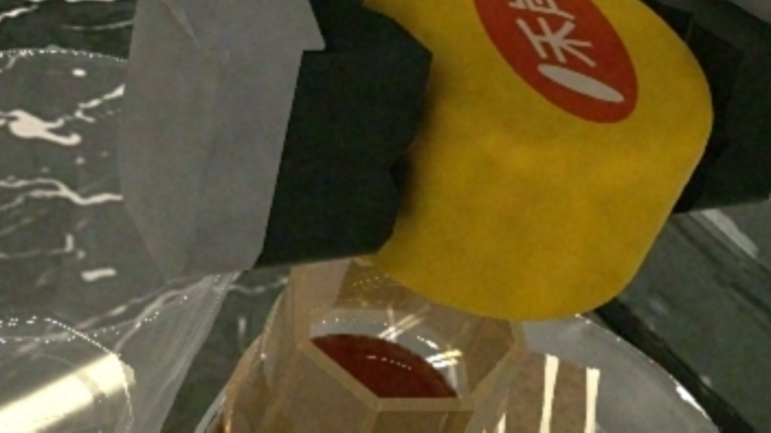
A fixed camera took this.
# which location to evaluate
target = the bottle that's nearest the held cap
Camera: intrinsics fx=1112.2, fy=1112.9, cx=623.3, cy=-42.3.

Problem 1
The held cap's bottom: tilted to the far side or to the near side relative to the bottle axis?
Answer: Near side

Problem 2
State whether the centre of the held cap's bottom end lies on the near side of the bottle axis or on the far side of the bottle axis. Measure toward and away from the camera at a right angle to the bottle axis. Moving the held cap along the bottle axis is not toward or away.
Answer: Near side

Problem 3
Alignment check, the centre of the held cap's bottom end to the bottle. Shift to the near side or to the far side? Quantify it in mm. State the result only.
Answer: Far side, 6.2 mm
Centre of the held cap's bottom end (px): (481, 183)
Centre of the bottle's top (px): (411, 307)
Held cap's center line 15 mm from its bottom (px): (543, 48)
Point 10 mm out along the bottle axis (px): (439, 241)
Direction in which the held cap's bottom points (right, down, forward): [-0.39, 0.82, 0.41]
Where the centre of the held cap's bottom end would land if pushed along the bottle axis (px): (405, 358)
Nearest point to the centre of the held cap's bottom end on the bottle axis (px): (484, 135)
